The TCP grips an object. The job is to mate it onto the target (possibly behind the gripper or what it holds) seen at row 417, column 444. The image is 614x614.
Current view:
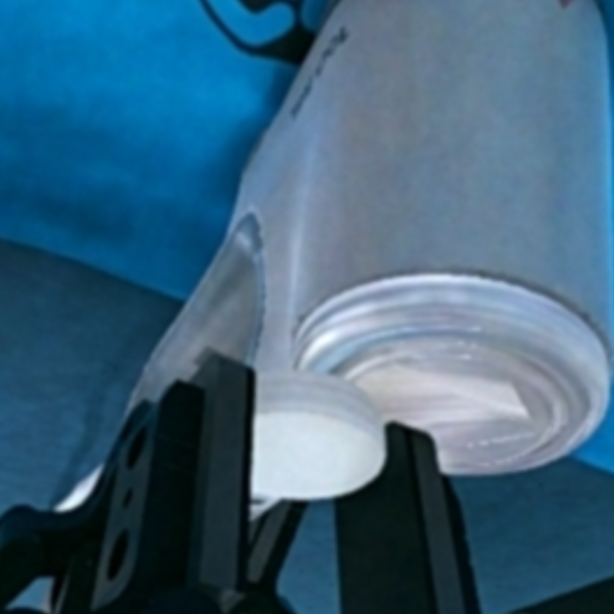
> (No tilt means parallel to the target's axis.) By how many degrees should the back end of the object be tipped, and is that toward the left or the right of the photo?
6°, toward the left.
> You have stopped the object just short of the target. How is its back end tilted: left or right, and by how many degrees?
Right, 6°
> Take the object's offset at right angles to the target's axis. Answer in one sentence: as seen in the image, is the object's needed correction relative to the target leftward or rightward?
Its needed correction is rightward.
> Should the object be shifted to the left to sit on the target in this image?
No
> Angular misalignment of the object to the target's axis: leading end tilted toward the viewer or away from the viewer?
away
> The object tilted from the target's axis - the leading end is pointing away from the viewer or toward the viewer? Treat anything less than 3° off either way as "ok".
ok
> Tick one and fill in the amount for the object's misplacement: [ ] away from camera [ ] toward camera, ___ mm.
Toward camera, 2 mm
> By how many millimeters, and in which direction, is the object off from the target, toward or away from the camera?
2 mm toward the camera
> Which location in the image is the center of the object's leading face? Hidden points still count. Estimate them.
(297, 413)
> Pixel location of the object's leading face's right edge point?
(376, 416)
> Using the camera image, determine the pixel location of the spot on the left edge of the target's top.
(331, 403)
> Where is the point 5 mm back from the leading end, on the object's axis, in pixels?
(296, 440)
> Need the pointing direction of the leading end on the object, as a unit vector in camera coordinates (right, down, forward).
[0.03, -0.67, 0.74]
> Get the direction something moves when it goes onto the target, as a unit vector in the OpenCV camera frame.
[0.14, -0.69, 0.71]
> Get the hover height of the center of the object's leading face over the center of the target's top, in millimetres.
4 mm
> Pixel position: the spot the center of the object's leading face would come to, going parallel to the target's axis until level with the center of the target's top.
(300, 394)
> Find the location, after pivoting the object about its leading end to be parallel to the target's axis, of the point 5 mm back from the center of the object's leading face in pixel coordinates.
(293, 440)
